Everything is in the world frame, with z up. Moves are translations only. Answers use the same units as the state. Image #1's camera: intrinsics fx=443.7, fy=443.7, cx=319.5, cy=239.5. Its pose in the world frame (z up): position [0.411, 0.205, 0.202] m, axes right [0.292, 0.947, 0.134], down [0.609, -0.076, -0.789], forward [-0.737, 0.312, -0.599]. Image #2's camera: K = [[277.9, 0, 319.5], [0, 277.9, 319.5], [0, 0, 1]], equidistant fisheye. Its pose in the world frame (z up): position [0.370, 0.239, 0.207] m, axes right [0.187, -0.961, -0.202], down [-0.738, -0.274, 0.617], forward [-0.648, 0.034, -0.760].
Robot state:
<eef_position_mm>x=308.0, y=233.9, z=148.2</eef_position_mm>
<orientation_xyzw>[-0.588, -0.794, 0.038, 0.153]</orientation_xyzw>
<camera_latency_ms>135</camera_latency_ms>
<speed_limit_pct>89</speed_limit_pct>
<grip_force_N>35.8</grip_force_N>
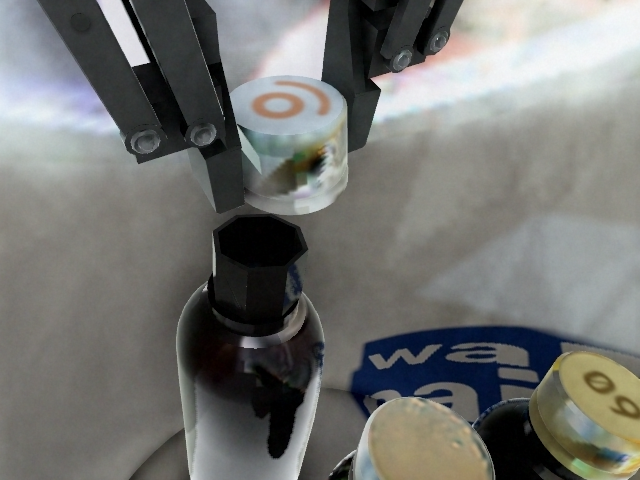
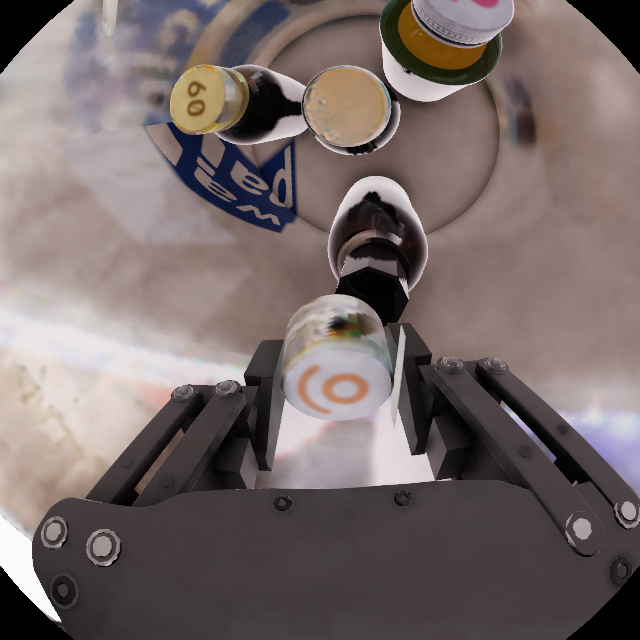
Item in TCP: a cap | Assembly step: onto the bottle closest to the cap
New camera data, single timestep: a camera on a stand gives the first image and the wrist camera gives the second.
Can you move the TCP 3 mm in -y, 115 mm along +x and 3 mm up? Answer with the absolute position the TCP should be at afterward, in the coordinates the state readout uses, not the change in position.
x=423.0, y=230.9, z=151.2
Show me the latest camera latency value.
135 ms
